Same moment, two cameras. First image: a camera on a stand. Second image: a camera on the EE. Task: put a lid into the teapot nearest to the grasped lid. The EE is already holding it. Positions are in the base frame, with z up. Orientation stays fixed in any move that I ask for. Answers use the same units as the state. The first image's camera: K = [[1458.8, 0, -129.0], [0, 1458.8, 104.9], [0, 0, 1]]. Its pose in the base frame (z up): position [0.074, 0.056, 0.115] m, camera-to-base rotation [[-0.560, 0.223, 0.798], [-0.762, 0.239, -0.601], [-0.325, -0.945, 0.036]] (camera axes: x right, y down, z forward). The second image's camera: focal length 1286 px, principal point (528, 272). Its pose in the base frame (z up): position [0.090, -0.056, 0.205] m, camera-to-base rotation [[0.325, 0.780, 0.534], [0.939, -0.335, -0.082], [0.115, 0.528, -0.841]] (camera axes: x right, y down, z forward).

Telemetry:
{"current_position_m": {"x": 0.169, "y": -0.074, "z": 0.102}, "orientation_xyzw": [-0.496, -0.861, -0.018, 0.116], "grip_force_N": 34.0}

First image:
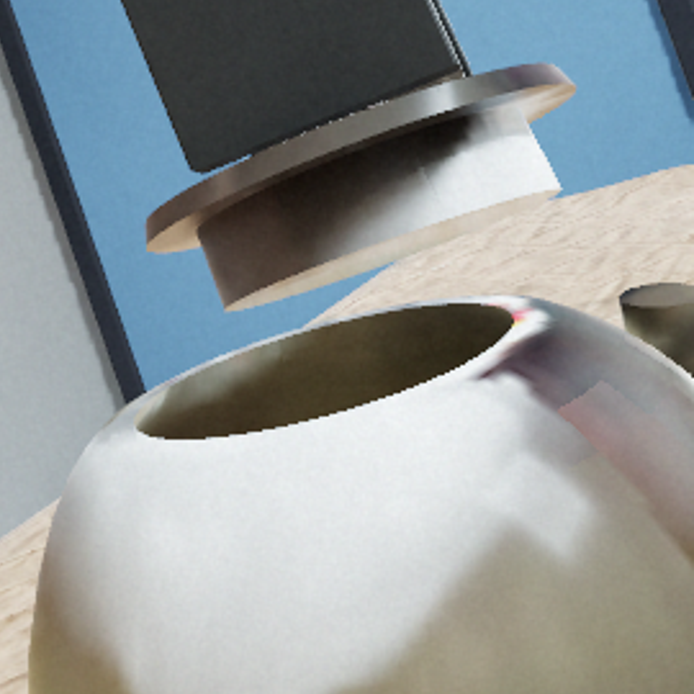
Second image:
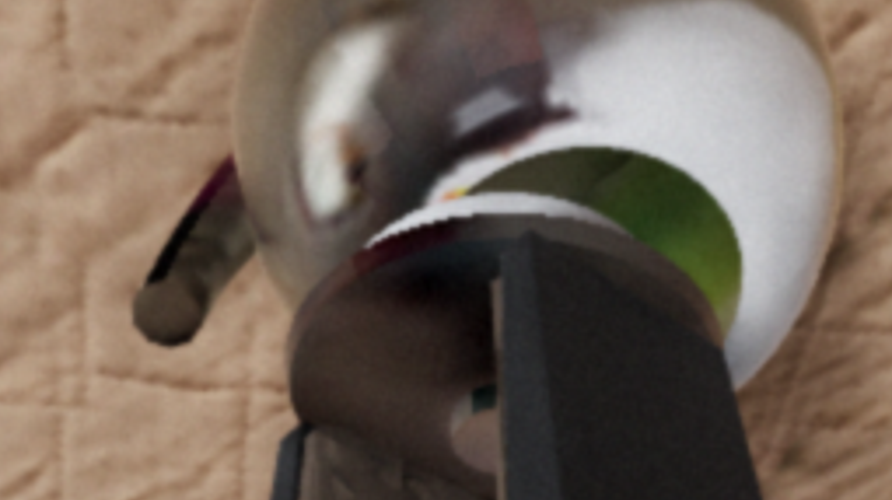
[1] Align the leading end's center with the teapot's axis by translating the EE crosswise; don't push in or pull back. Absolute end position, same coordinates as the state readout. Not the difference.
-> {"x": 0.176, "y": -0.066, "z": 0.102}
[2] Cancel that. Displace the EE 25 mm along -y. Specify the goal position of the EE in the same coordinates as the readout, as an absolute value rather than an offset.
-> {"x": 0.169, "y": -0.099, "z": 0.102}
